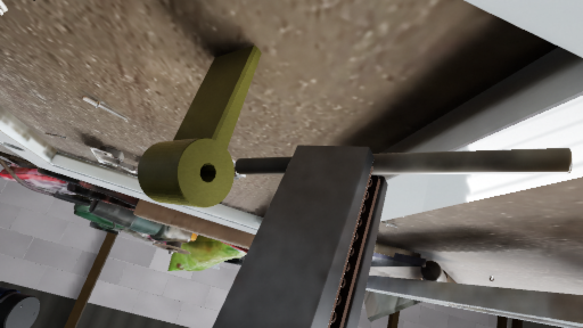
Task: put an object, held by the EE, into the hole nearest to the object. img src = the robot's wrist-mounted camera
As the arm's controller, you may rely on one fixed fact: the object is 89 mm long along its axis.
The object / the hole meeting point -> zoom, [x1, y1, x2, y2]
[190, 80, 320, 210]
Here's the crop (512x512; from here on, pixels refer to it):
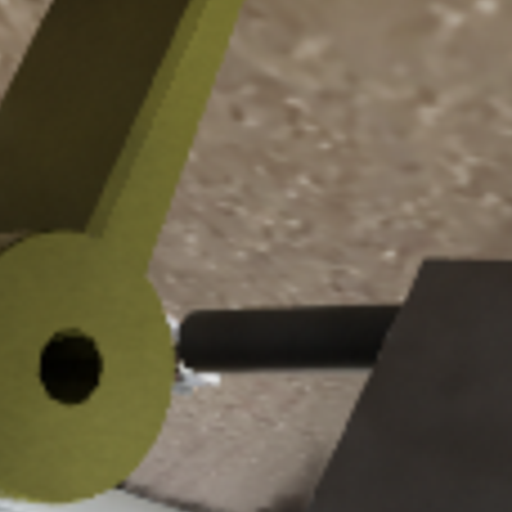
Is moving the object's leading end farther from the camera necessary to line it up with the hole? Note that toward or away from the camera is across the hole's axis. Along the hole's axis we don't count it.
no
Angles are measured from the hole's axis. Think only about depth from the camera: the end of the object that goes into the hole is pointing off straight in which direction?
Toward the camera
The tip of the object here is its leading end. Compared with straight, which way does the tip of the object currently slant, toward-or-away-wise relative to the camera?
Toward the camera
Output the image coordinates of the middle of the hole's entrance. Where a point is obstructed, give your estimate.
(71, 367)
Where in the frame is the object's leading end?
(195, 341)
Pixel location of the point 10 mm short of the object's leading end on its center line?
(287, 340)
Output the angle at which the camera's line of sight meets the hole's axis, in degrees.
37
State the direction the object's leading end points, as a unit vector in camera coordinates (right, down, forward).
[-0.85, 0.02, 0.52]
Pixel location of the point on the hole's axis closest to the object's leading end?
(172, 368)
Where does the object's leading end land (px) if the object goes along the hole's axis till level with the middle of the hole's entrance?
(93, 342)
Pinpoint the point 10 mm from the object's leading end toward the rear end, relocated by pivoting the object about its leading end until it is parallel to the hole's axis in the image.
(276, 341)
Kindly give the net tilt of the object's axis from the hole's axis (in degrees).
8
